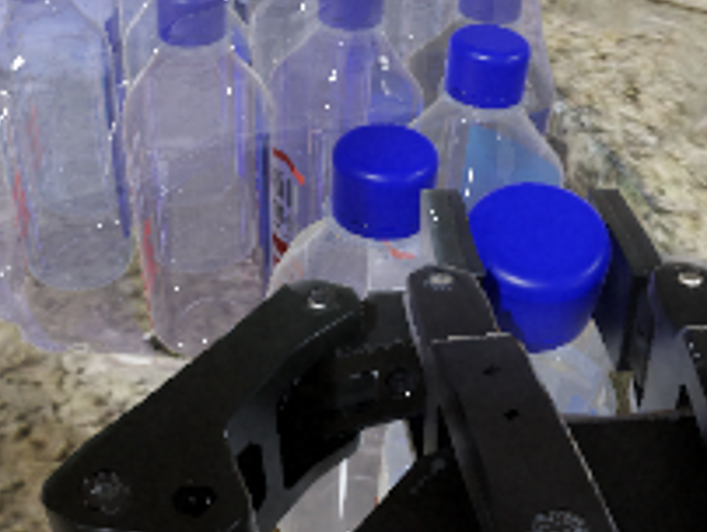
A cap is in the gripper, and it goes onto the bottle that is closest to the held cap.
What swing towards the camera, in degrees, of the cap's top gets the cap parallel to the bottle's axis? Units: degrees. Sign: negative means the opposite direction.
-11.2
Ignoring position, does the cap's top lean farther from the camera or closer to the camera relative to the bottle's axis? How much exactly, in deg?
11.2° closer
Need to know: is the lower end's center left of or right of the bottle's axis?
left
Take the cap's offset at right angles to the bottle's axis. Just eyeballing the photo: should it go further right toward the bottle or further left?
It should go further right.
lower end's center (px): x=524, y=294
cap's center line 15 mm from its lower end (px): x=535, y=248
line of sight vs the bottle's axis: 46.3°
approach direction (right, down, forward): [-0.09, 0.82, 0.56]
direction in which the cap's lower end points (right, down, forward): [-0.03, 0.71, 0.71]
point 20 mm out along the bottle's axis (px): x=586, y=264
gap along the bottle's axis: 7.4 mm
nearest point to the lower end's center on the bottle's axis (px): x=572, y=310
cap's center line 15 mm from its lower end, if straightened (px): x=538, y=238
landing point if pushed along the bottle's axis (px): x=518, y=319
